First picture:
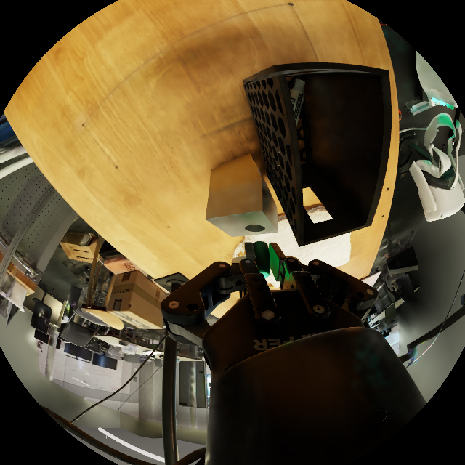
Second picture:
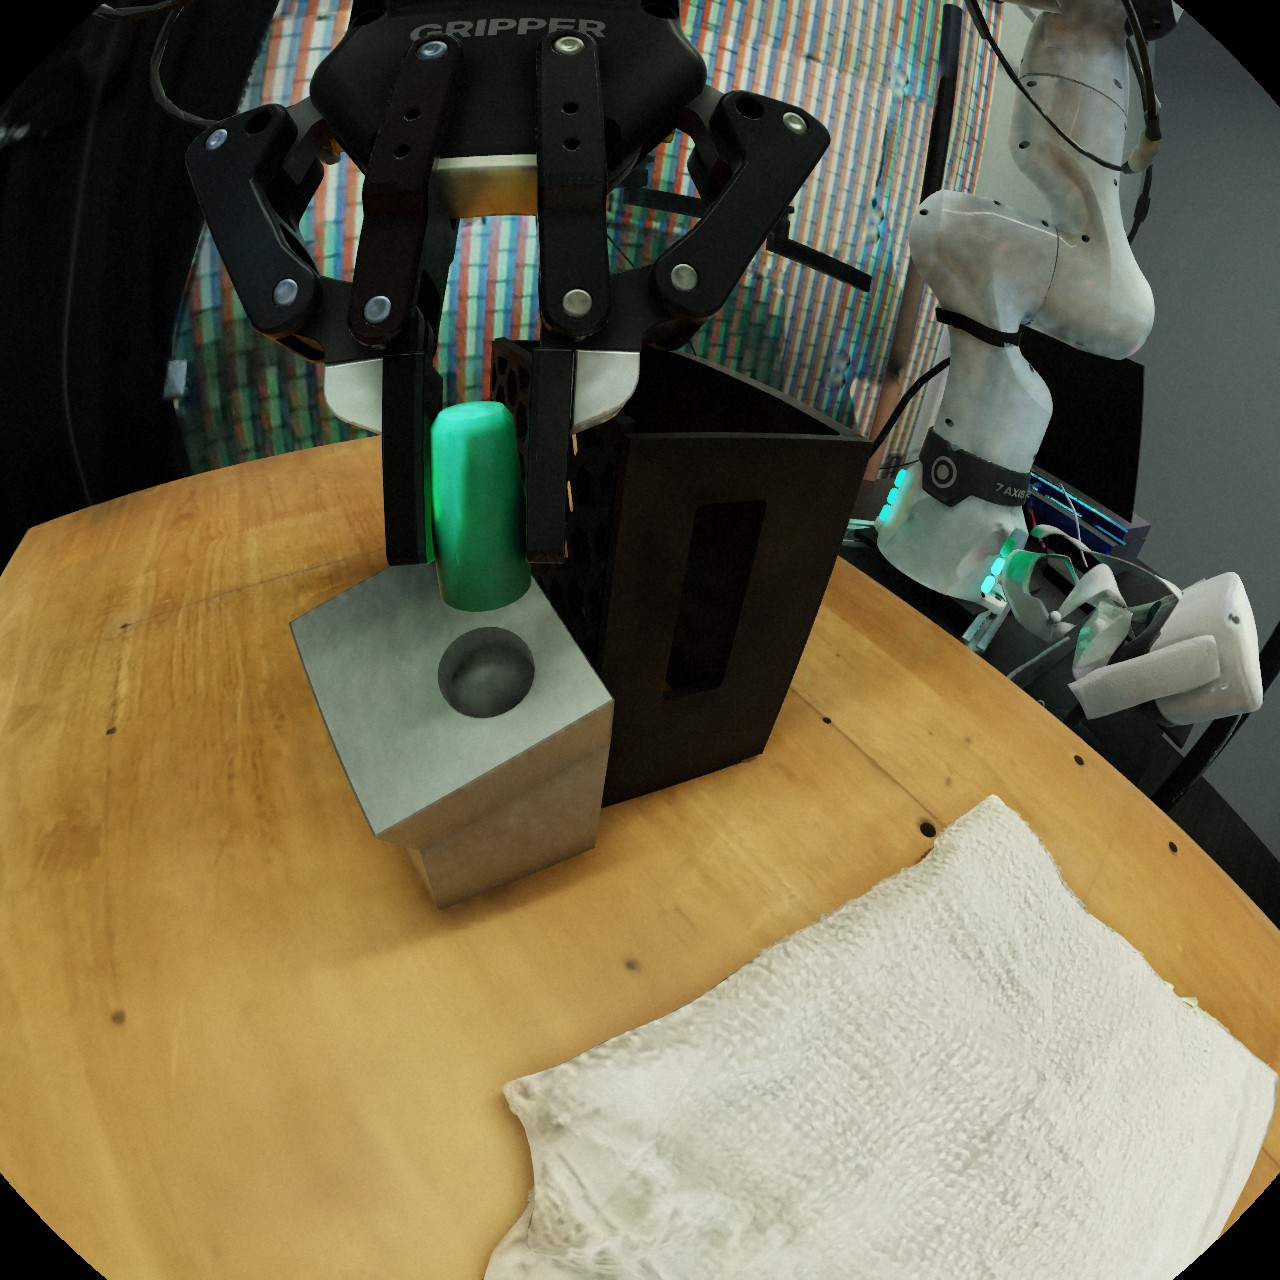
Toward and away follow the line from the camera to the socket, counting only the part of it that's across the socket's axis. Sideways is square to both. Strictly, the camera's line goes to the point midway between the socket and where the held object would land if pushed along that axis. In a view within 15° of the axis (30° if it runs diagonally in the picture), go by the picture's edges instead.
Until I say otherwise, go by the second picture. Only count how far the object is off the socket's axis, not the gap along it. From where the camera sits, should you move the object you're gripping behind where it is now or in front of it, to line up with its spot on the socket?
In front

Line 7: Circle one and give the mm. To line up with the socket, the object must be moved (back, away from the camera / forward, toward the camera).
Forward, toward the camera, 6.7 mm

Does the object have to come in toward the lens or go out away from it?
in

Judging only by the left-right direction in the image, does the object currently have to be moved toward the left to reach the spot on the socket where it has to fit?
Yes

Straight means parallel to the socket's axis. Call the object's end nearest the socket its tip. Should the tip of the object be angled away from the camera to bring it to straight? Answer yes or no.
yes

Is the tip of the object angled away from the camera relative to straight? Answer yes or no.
no

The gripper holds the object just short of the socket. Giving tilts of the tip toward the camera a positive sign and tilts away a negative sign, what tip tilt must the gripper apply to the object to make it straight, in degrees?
-25.0°
